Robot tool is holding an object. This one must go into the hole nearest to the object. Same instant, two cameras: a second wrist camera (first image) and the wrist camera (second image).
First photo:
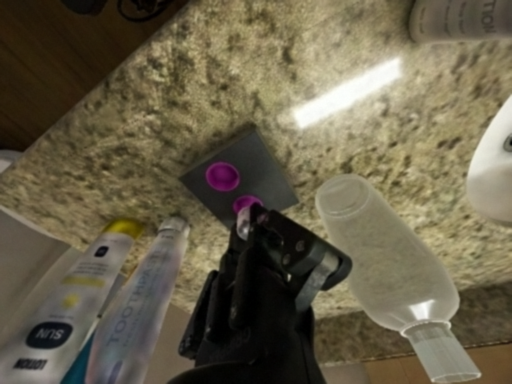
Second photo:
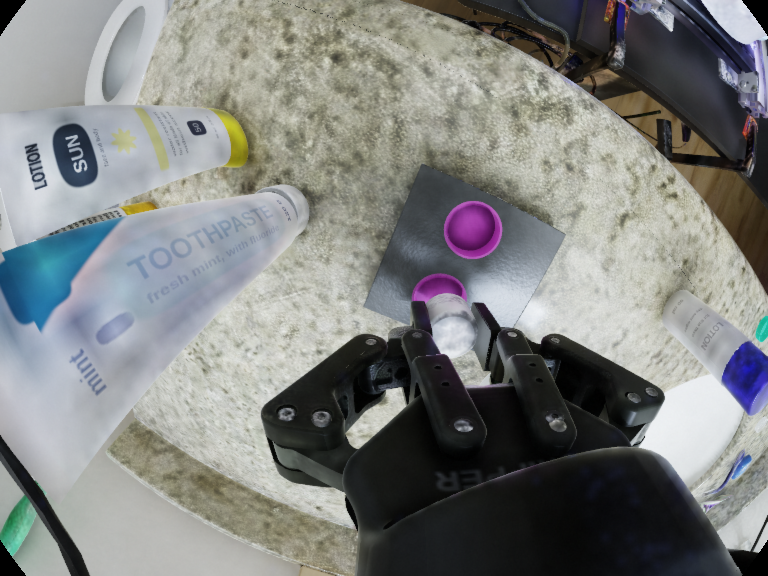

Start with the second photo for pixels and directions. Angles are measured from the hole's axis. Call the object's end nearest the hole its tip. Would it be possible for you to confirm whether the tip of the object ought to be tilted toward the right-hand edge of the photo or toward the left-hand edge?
It ought to be tilted toward the right-hand edge.

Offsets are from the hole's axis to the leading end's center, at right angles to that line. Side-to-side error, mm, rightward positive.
3 mm

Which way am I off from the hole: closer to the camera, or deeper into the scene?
Deeper into the scene.
